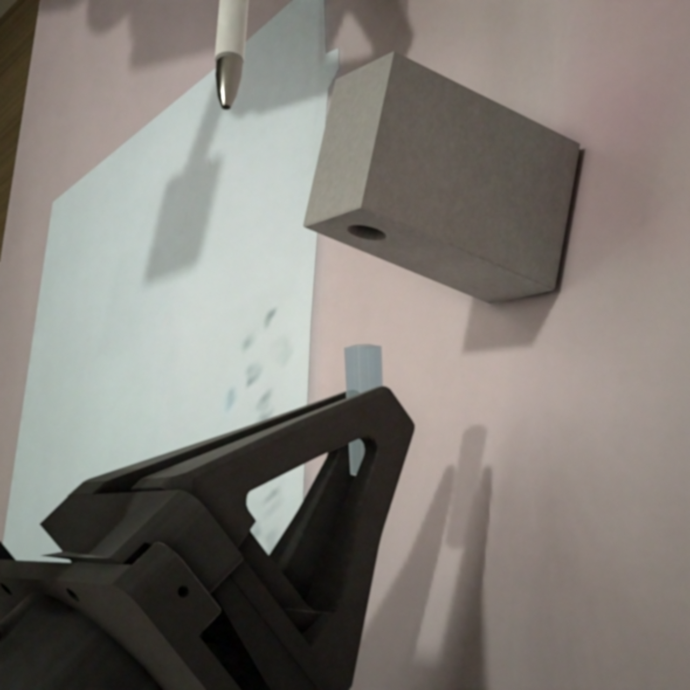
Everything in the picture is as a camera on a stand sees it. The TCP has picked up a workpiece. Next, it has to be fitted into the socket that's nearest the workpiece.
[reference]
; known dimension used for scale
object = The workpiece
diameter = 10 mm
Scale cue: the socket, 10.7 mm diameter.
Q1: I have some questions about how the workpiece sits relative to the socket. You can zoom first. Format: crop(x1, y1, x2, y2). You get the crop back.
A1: crop(220, 220, 470, 470)
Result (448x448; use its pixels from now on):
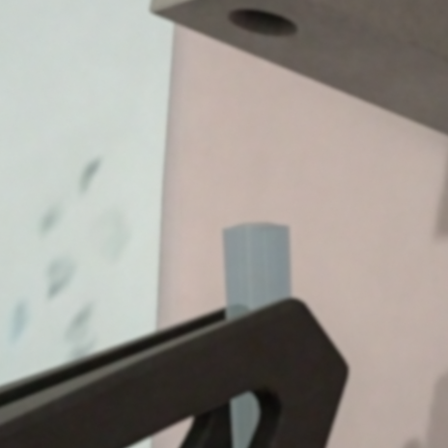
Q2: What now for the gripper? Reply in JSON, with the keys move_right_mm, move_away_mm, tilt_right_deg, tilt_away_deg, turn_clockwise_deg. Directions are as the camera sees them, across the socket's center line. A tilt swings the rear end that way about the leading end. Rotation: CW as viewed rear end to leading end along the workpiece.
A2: {"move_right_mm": -5.1, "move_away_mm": -8.9, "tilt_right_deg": -14, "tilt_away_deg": -9, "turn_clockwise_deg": 0}
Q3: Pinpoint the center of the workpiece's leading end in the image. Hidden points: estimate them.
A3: x=255, y=224
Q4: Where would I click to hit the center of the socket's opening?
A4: x=262, y=22
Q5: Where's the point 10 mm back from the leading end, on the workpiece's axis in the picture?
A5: x=258, y=292
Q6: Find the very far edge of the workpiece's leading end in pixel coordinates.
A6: x=253, y=227
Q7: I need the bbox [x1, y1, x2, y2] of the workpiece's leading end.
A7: [221, 220, 289, 227]
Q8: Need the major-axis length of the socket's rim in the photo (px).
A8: 73
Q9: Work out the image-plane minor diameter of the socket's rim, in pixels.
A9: 24
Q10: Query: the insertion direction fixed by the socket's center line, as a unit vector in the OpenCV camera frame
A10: [0.20, -0.95, 0.26]
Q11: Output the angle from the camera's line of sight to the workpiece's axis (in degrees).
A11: 85
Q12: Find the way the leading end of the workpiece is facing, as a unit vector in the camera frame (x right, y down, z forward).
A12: [-0.04, -0.99, 0.09]
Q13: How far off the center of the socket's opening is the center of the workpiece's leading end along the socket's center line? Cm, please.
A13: 2.76 cm
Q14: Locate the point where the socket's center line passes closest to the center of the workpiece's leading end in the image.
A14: x=224, y=201
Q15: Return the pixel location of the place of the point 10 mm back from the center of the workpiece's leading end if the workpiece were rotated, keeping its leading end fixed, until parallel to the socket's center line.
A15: x=242, y=289
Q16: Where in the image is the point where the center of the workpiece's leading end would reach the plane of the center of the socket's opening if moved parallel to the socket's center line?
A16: x=292, y=49
